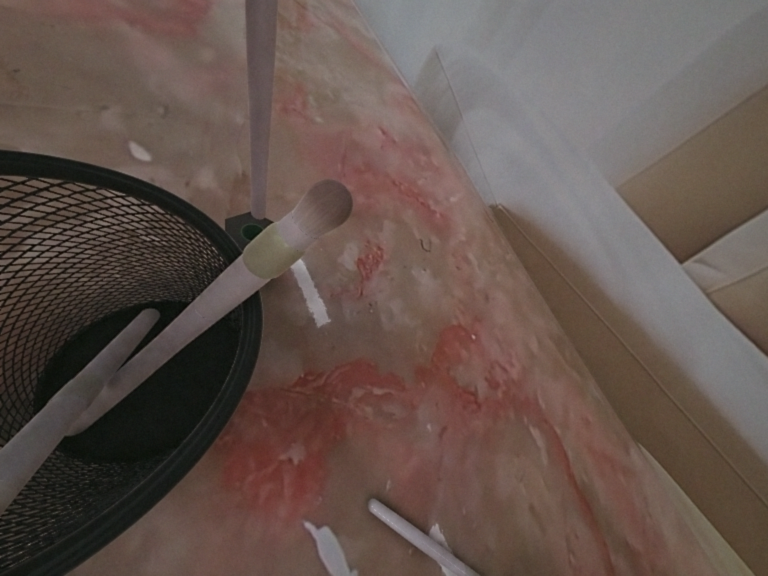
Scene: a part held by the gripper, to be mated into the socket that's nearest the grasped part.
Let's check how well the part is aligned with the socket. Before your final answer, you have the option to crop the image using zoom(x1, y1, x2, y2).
zoom(200, 130, 330, 260)
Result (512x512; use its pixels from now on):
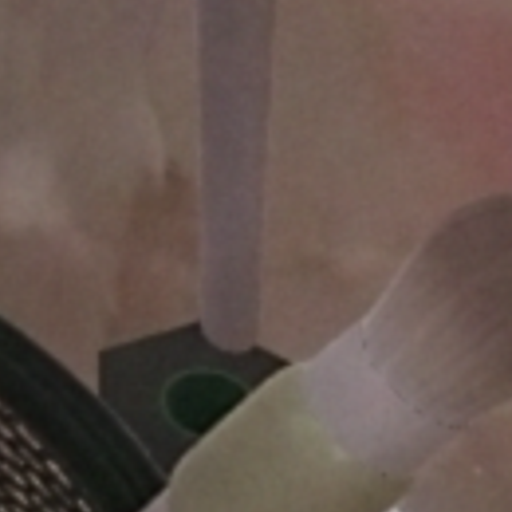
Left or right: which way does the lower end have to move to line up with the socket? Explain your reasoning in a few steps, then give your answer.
Lower end at x=231, y=340, socket at x=210, y=404
Gap along the axis ≈ 19.1 mm
Pushed straight in, it lands at x=228, y=428
Its miss has a component of 18.8 px right
Scale that way ≈ 8.38 px/mm
Offset = 18.8 / 8.38 = 2.2 mm
Final answer: Left
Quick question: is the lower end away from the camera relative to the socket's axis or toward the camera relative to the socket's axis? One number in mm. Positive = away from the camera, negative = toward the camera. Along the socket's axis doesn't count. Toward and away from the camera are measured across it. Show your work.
Lower end at x=231, y=340, socket at x=210, y=404
Gap along the axis ≈ 19.1 mm
Pushed straight in, it lands at x=228, y=428
Its miss has a component of 21.5 px toward the camera
Scale that way ≈ 6.19 px/mm
Offset = 21.5 / 6.19 = 3.5 mm
Final answer: -3.5
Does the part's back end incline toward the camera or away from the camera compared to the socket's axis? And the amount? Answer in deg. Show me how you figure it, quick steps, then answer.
Lower end at x=231, y=340
30 mm back along its center line: x=234, y=140
If it were straight, that would be at x=237, y=139
The difference has a component of 1.1 px toward the camera
At about 8.0 px/mm, that's 1.1 / 8.0 = 0.1 mm
Its back end leans asin(0.1 / 30) = 0° that way
Final answer: 0 degrees
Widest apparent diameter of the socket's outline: 89 px
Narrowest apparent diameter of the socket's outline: 64 px
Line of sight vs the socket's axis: 34 degrees
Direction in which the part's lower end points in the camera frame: [-0.45, 0.37, 0.81]
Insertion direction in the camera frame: [-0.46, 0.38, 0.81]
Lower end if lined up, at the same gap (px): x=210, y=313
